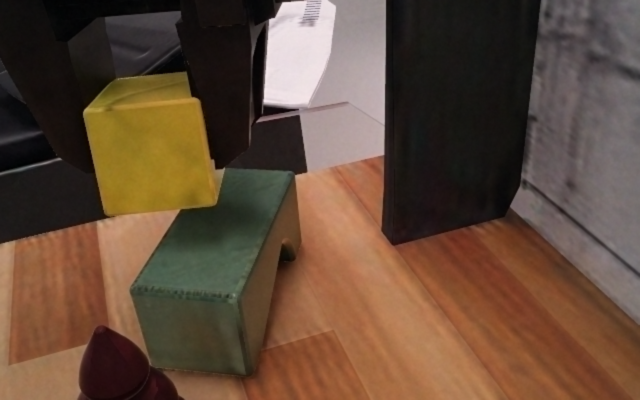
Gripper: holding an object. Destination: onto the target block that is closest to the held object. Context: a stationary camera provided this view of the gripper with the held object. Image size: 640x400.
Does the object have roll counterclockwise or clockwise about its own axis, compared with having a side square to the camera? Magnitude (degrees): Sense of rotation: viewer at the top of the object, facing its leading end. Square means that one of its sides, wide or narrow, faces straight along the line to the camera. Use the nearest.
Clockwise, 13 degrees
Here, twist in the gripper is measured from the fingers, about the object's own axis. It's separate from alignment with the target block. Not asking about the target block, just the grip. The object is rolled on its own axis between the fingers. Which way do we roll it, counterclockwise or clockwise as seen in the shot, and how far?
Clockwise, 8°
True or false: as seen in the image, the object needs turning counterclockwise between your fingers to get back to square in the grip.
False
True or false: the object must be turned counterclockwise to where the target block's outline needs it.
False
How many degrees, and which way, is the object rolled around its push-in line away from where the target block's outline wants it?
14° counterclockwise.
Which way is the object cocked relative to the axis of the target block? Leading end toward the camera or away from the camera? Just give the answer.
Toward
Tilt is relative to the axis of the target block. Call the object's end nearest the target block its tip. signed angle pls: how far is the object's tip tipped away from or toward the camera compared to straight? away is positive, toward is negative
-8°
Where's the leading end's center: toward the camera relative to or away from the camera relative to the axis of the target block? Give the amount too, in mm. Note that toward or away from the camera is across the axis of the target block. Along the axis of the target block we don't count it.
Away, 3 mm
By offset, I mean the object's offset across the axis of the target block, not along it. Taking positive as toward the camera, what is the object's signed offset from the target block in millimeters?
-3 mm
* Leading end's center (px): (170, 189)
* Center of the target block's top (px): (220, 222)
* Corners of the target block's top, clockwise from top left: (206, 165), (295, 168), (238, 298), (125, 288)
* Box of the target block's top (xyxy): [125, 165, 295, 298]
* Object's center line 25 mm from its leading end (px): (152, 101)
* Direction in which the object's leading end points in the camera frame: [0.09, 0.90, 0.42]
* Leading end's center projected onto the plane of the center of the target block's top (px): (177, 224)
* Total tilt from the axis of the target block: 8 degrees
